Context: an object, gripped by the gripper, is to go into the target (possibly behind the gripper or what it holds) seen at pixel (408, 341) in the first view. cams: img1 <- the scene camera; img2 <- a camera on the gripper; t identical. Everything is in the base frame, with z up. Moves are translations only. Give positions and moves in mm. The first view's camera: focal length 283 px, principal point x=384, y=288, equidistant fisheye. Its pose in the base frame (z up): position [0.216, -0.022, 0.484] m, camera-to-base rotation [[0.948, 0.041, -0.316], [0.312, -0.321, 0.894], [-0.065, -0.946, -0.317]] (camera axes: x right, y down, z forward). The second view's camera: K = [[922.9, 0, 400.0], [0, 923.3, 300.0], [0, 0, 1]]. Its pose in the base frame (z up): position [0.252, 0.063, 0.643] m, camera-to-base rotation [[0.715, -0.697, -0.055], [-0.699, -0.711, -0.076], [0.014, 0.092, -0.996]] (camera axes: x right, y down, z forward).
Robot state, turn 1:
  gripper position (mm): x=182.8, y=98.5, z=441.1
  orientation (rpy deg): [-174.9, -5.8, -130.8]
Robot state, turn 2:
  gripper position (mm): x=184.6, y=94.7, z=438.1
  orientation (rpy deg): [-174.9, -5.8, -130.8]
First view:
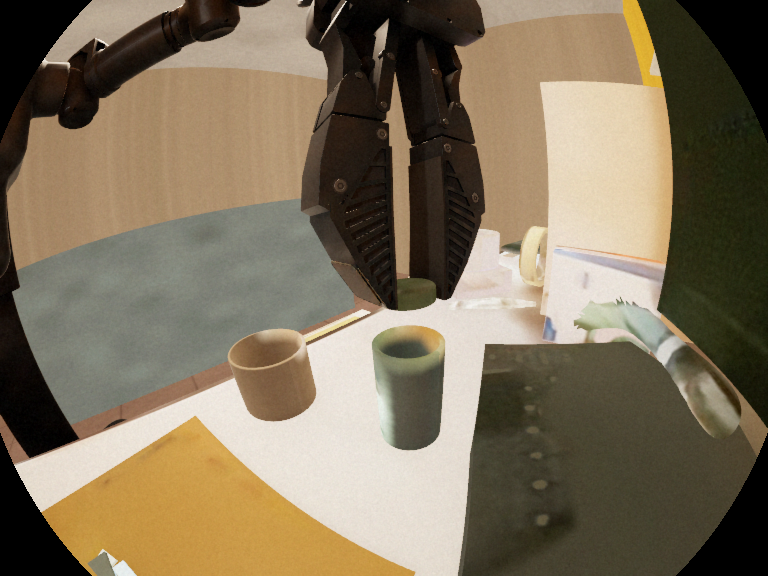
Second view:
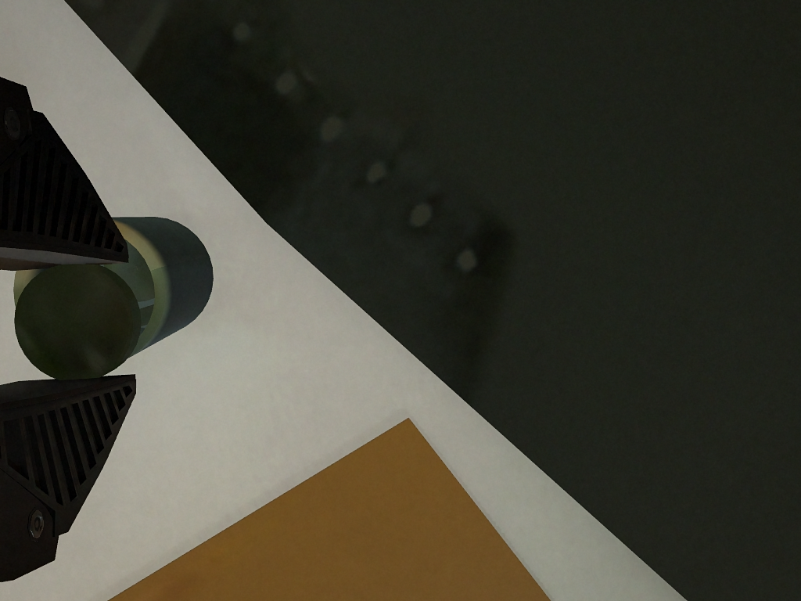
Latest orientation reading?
[-174.9, -5.8, -130.8]

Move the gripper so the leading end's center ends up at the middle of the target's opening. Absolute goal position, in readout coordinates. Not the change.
x=182.2, y=102.4, z=412.4

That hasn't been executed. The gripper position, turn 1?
x=182.8, y=98.5, z=441.1
